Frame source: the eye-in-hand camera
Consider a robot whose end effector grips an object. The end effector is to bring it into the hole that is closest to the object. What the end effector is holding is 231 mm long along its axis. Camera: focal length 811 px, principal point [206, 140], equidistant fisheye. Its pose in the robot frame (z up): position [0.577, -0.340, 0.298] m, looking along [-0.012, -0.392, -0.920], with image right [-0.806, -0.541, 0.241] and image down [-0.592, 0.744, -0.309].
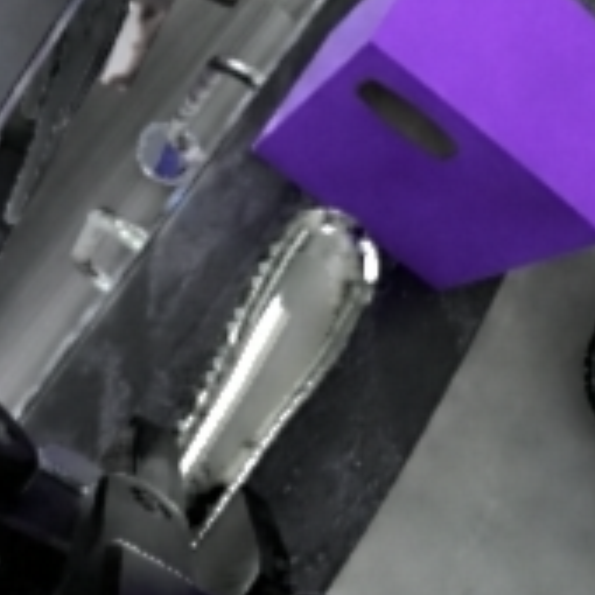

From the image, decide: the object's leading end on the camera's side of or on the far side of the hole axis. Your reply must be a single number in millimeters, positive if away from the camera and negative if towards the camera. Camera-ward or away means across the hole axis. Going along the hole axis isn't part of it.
0
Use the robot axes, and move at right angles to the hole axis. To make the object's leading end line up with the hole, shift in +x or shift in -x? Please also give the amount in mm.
0 mm
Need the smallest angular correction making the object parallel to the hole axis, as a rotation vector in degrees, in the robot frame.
[-6, 0, 0]
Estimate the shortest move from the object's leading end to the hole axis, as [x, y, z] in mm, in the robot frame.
[0.2, 0.0, -0.3]
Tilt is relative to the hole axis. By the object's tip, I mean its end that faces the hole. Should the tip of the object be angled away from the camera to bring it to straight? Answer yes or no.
no
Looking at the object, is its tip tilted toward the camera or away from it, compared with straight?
away
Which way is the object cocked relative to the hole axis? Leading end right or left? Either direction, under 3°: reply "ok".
ok
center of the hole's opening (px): [406, 120]
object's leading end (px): [348, 223]
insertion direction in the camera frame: [0.54, -0.74, 0.39]
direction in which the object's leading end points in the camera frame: [0.52, -0.70, 0.48]
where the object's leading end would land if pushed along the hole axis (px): [408, 120]
